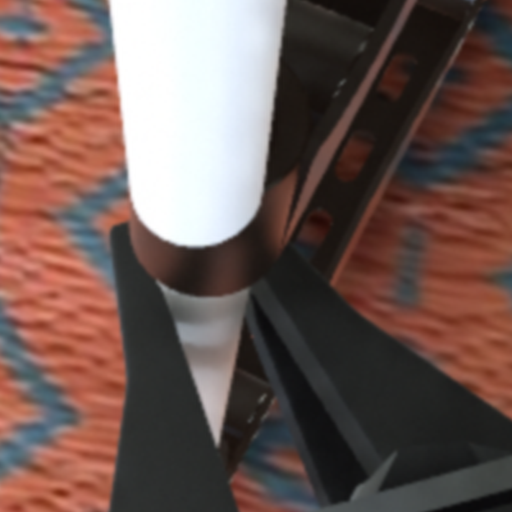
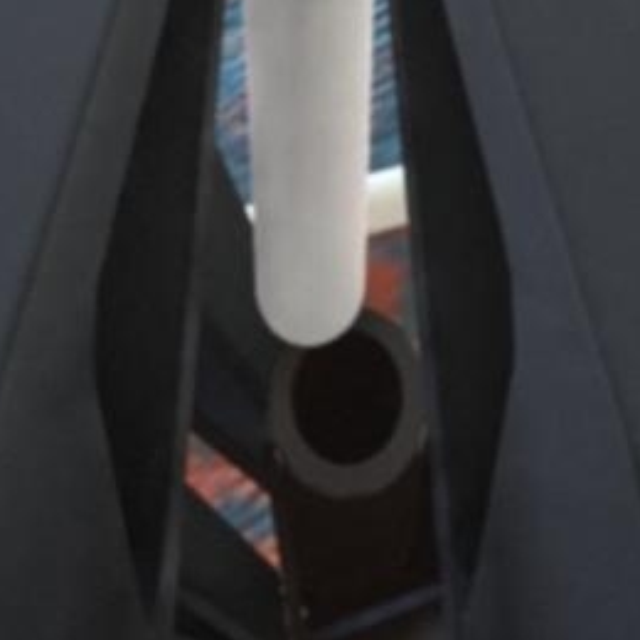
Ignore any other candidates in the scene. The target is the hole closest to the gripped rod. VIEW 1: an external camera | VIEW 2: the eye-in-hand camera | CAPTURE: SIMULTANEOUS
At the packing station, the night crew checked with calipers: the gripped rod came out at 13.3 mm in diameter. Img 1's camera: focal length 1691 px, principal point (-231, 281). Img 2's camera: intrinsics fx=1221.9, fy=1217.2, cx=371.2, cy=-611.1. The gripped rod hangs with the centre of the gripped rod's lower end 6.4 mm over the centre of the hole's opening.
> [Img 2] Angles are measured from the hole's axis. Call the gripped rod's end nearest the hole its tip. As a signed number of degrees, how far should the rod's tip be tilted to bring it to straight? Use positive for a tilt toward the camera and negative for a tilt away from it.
-1.6°
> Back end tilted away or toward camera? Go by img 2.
away
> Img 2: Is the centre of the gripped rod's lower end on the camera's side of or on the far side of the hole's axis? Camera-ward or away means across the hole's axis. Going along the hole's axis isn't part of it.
Far side
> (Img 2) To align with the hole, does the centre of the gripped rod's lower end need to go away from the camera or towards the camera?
Towards
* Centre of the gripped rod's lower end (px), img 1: (196, 185)
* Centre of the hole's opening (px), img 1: (218, 118)
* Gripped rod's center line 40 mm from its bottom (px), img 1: (196, 27)
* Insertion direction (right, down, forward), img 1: [0.21, 0.29, 0.93]
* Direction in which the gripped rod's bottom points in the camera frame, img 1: [0.23, 0.27, 0.93]
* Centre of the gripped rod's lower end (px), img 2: (310, 283)
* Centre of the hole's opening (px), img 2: (347, 394)
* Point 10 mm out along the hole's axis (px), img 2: (347, 355)
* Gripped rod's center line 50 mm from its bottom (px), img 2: (308, 28)
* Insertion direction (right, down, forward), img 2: [-0.01, 0.87, 0.50]
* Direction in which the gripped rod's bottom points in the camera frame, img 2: [-0.02, 0.88, 0.47]
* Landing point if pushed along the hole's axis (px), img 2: (311, 308)
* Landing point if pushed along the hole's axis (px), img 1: (194, 205)
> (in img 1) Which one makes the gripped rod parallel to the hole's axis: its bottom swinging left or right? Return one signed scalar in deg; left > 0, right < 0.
1.2
